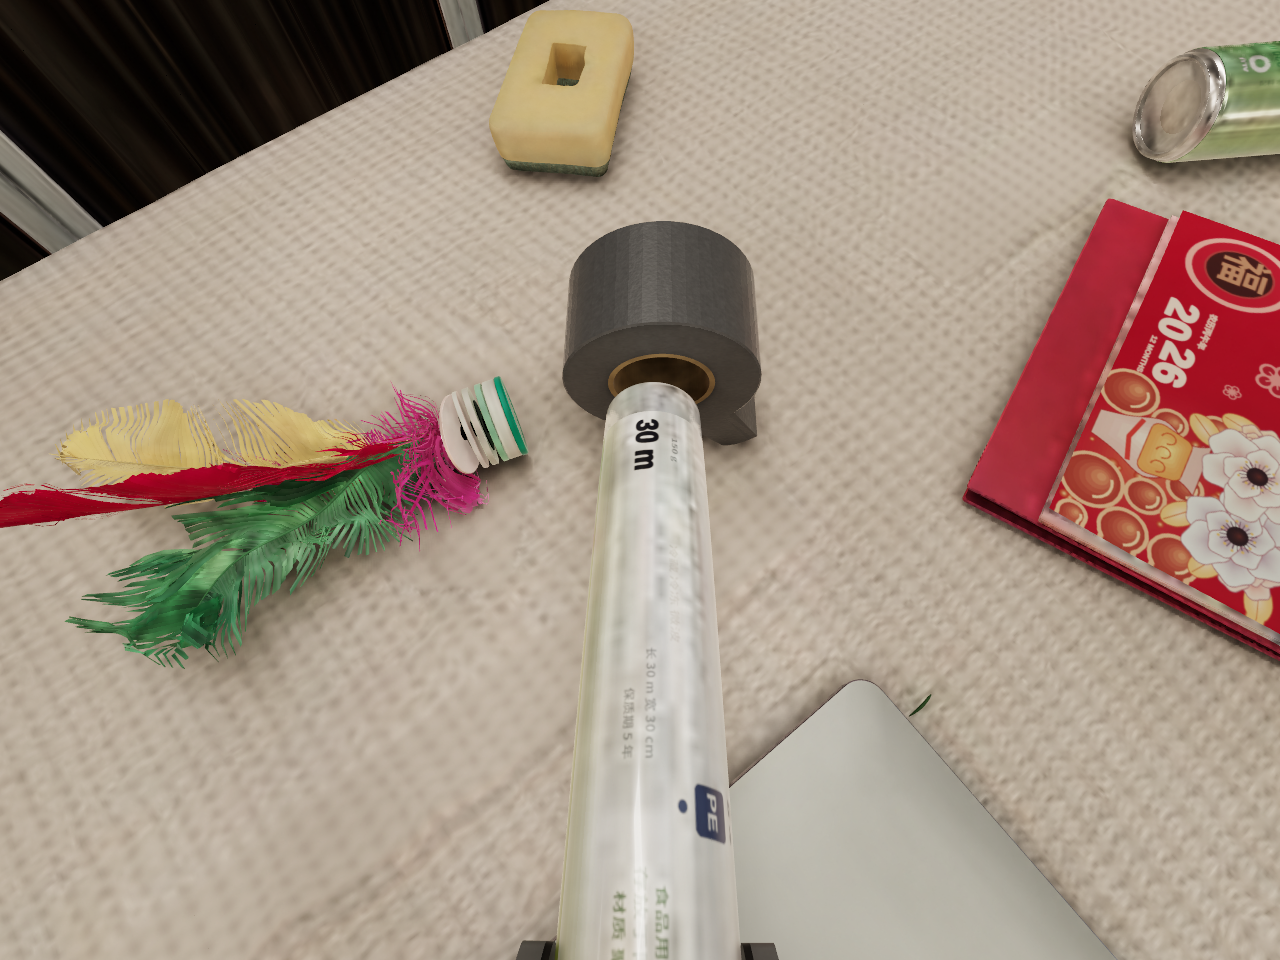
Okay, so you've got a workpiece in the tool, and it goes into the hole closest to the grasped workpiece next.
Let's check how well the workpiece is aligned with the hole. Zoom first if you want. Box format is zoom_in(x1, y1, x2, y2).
zoom_in(320, 280, 810, 770)
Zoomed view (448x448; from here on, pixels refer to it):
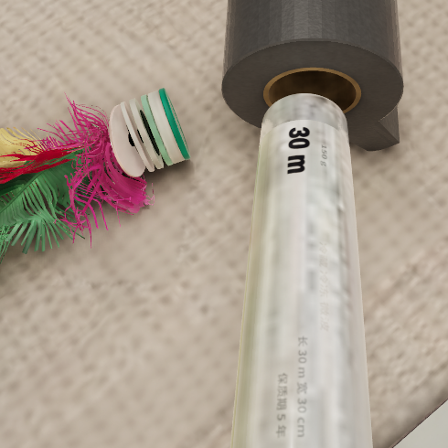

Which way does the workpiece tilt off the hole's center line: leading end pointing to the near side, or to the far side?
far side

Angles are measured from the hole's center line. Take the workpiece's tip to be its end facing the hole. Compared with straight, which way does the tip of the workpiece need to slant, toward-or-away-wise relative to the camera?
Toward the camera

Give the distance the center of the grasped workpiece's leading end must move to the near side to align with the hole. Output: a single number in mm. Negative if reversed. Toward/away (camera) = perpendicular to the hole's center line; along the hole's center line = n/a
0.1

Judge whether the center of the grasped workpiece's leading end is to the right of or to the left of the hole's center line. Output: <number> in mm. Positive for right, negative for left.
-3.3

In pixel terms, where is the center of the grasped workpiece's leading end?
[304, 125]

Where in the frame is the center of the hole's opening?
[312, 95]

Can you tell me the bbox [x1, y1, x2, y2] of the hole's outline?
[268, 70, 356, 117]

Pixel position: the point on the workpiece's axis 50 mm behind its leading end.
[303, 213]

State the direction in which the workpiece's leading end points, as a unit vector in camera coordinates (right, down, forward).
[0.02, -0.73, 0.69]

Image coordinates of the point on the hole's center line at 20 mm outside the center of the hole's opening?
[312, 135]

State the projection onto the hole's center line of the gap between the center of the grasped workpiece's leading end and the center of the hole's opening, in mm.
14.9 mm

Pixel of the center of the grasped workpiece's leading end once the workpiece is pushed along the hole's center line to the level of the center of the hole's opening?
[304, 96]

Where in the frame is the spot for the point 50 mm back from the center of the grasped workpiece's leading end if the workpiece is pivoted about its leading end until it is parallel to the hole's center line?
[304, 235]

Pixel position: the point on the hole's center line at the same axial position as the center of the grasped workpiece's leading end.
[312, 125]
